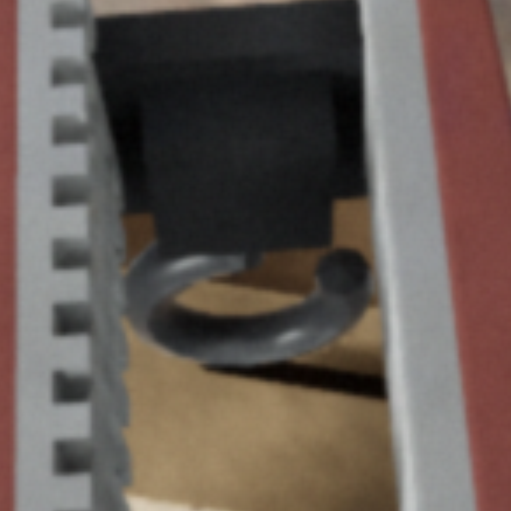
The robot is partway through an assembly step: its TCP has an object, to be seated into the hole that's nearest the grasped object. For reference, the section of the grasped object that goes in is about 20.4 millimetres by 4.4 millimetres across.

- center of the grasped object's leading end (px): (249, 352)
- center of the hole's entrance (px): (306, 358)
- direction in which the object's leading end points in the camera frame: [0.07, 0.49, 0.87]
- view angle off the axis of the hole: 8.8°
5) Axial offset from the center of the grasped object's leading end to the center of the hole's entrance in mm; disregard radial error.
Unclear from nearly end-on: about 0 to 8 mm. A side view would settle it.
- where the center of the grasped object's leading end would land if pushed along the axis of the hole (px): (248, 361)
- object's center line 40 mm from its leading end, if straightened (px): (257, 255)
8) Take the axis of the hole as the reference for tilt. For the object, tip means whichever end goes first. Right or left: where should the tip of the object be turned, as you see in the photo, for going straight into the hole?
left
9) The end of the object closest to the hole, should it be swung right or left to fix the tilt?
It should be swung left.
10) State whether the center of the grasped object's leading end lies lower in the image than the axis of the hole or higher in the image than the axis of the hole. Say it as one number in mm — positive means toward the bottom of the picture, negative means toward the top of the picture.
0.2
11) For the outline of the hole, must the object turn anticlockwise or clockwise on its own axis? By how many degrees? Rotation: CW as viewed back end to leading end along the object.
clockwise, 13.1°
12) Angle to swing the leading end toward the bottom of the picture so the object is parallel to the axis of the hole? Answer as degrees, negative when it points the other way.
-18.0
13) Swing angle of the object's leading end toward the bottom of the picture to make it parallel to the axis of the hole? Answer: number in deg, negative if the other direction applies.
-18.0
